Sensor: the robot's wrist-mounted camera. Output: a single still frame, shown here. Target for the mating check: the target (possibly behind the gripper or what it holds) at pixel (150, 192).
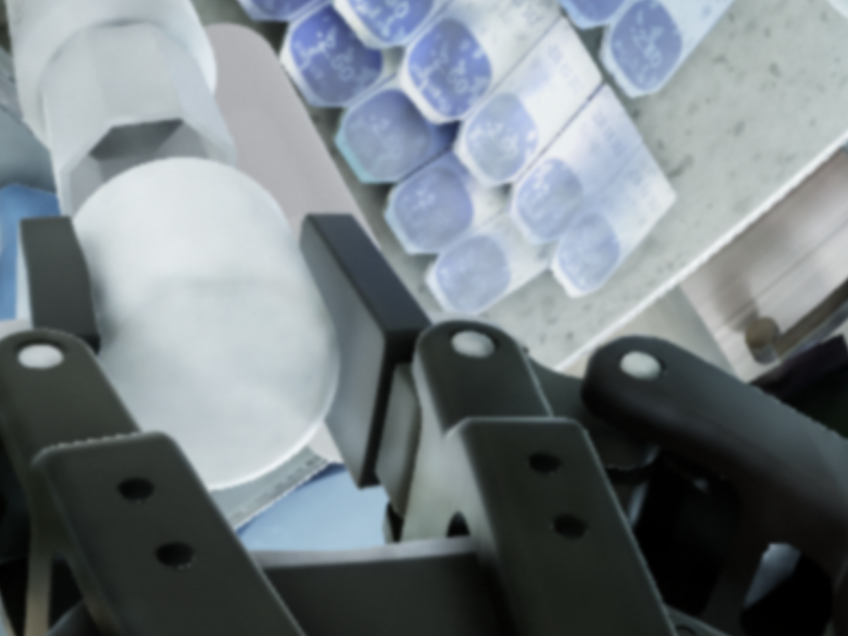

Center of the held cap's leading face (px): (174,262)
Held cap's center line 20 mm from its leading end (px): (196,330)
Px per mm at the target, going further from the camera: 5.6
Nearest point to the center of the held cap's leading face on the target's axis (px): (163,236)
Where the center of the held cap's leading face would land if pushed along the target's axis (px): (161,217)

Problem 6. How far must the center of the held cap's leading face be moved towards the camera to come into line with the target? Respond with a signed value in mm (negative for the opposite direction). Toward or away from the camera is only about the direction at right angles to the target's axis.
5

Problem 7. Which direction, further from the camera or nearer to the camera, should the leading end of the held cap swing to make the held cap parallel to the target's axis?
Nearer

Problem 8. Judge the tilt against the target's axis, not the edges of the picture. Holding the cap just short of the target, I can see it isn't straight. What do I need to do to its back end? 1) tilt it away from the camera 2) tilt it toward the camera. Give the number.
1
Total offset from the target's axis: 5 mm
